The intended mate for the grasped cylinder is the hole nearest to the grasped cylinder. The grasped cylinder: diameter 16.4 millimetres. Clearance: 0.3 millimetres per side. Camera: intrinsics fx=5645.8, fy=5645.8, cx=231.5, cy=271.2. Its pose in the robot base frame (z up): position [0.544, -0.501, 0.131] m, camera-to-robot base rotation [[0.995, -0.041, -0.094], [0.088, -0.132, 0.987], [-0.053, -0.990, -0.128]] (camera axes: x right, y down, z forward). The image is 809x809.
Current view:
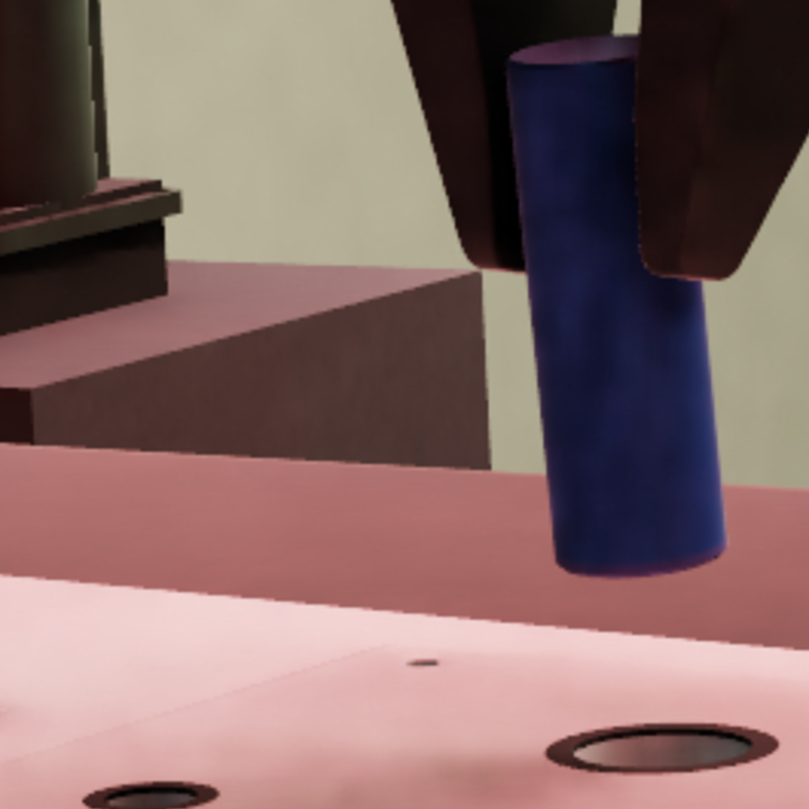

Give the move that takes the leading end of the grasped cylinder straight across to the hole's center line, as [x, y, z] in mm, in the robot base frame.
[1.1, -2.6, 0.0]
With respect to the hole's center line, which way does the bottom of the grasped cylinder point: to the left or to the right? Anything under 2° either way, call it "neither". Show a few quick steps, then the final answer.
Bottom at [641, 557]
30 mm back along its center line: [611, 247]
If it were straight, that would be at [627, 243]
The difference has a component of 16.4 px to the left
At about 10.68 px/mm, that's 16.4 / 10.68 = 1.5 mm
Its tail end leans asin(1.5 / 30) = 3° that way, so its bottom points to the right
Final answer: right
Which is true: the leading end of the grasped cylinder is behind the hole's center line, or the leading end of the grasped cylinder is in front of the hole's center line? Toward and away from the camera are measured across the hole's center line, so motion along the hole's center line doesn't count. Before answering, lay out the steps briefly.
Bottom at [641, 557], hole at [661, 747]
Gap along the axis ≈ 17.8 mm
Pushed straight in, it lands at [650, 742]
Its miss has a component of 6.0 px away from the viewer
Scale that way ≈ 2.26 px/mm
Offset = 6.0 / 2.26 = 2.7 mm
Final answer: behind
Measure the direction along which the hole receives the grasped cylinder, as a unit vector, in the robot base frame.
[0.00, 0.00, -1.00]
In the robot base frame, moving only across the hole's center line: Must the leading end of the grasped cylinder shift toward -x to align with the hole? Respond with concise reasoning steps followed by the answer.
Move to the right ≈ 1.1 mm, along [1.00, 0.02, 0.00]
Move away from the viewer ≈ -2.6 mm, along [-0.02, 1.00, 0.00]
x: 1.1 × 1.0 + -2.6 × -0.02 = 1.2 mm
Final answer: no
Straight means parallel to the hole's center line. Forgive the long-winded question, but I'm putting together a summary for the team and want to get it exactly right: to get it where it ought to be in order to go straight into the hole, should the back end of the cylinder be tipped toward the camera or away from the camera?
Away
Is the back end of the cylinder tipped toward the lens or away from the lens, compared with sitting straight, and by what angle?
Toward the lens, 3°
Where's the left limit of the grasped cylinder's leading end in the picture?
[555, 565]
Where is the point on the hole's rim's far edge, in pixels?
[660, 728]
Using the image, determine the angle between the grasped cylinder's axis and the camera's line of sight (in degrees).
76°
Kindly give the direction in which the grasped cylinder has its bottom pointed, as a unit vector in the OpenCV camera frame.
[0.11, 0.98, 0.18]
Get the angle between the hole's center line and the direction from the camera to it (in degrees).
78°
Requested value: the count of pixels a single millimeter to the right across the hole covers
10.6
